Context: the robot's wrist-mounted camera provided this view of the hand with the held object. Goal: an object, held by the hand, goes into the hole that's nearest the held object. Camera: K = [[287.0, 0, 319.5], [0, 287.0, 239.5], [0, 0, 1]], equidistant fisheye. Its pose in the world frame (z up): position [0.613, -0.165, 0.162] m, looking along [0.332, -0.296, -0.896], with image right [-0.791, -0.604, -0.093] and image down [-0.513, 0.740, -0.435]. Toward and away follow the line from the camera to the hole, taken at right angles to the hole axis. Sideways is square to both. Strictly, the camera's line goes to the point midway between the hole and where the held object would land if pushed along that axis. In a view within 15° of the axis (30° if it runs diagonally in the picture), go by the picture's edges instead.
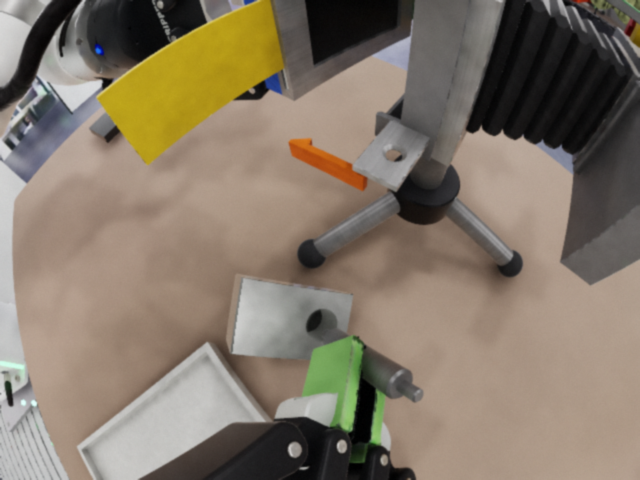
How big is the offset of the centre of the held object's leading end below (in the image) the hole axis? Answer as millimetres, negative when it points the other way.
3

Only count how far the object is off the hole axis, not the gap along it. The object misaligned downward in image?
Yes

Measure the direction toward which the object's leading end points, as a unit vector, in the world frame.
[0.65, -0.04, -0.76]

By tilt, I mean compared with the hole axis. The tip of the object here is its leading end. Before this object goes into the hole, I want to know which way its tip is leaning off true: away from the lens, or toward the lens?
Toward the lens

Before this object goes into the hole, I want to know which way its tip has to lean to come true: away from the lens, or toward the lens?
Away from the lens

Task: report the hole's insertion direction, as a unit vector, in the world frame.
[0.59, 0.00, -0.81]

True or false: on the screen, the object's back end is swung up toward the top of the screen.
False

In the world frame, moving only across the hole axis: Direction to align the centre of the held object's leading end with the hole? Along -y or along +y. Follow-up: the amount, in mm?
2 mm -y

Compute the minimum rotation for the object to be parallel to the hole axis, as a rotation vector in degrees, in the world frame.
[2, 5, 1]
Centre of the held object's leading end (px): [325, 333]
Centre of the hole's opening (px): [322, 325]
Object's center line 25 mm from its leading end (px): [350, 351]
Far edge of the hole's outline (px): [334, 332]
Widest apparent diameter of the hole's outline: 34 px
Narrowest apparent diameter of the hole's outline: 30 px
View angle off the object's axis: 33°
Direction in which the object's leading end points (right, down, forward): [-0.42, -0.04, 0.91]
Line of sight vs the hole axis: 27°
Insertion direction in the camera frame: [-0.39, 0.05, 0.92]
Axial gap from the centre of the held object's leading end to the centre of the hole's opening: 5 mm
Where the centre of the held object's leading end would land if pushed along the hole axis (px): [321, 330]
